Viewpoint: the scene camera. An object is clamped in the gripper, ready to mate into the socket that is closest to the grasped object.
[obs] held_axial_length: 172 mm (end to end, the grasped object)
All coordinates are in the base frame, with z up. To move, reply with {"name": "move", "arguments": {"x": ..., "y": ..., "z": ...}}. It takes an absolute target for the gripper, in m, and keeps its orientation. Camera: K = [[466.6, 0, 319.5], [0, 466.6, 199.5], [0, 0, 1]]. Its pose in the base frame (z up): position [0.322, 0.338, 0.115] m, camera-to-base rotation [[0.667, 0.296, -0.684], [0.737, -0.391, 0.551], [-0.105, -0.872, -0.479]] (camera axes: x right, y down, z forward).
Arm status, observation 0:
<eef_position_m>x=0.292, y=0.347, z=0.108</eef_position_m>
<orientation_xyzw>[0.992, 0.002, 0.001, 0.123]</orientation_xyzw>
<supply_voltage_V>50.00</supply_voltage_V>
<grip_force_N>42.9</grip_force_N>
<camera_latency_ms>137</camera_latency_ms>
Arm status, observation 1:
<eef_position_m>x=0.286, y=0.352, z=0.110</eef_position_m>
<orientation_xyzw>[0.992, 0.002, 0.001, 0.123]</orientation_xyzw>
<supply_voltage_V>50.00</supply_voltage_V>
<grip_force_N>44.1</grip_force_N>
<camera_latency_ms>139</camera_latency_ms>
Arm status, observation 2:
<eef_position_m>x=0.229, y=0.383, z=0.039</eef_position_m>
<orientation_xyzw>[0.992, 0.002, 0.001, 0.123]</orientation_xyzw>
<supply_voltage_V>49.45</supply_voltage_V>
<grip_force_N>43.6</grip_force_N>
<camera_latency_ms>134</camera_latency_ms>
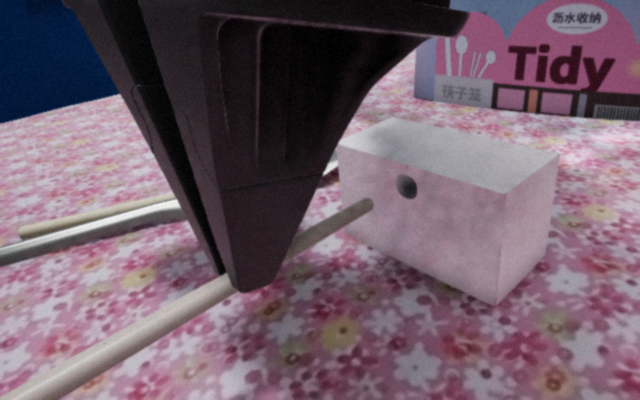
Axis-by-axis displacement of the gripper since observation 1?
x=-0.057, y=0.031, z=-0.071
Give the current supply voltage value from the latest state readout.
49.45 V
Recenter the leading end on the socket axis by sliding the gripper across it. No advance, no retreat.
{"name": "move", "arguments": {"x": 0.229, "y": 0.383, "z": 0.037}}
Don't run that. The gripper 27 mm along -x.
{"name": "move", "arguments": {"x": 0.202, "y": 0.383, "z": 0.039}}
